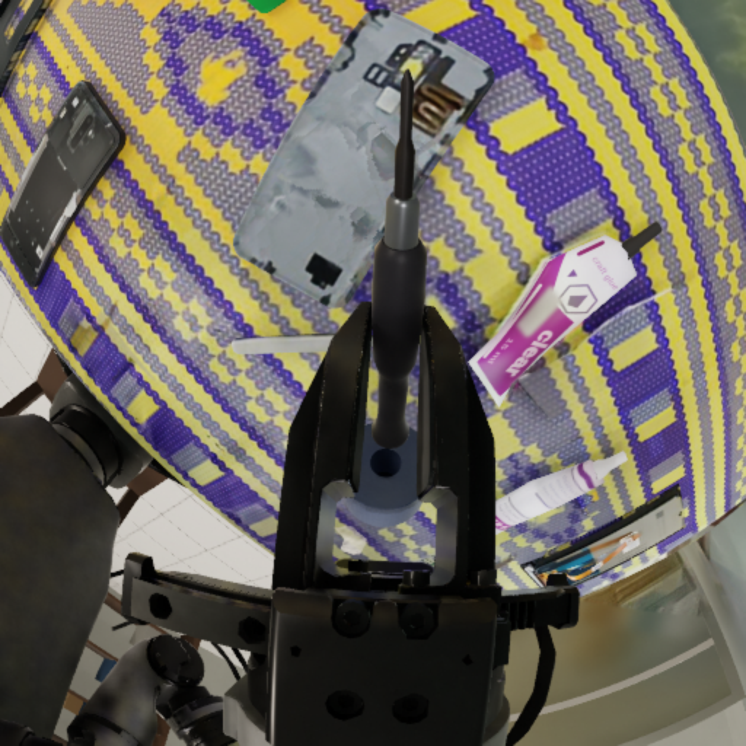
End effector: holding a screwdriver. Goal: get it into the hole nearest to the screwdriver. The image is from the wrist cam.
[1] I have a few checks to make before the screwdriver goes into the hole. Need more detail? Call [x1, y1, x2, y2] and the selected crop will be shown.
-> [270, 340, 500, 570]
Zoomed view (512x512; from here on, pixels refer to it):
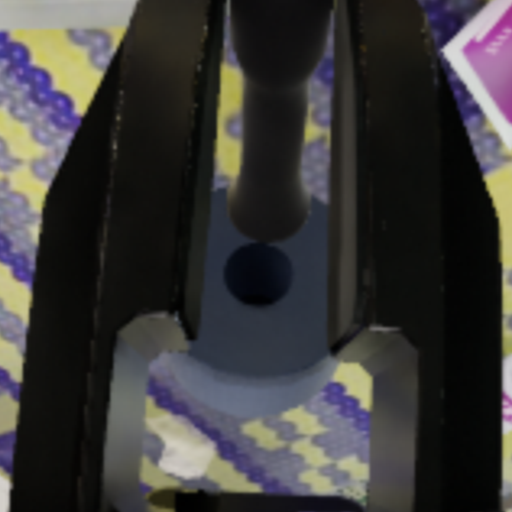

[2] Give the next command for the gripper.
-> Shift the screwdriver 0.07 cm left and 0.44 cm away from the camera. Then slide it straight in.
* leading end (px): (268, 207)
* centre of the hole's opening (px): (258, 273)
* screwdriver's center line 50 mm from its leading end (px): (279, 35)
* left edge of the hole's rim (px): (223, 270)
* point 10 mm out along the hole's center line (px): (260, 256)
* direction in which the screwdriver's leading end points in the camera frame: [0.01, 0.61, 0.79]
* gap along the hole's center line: 4.14 cm
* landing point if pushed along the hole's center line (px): (260, 291)
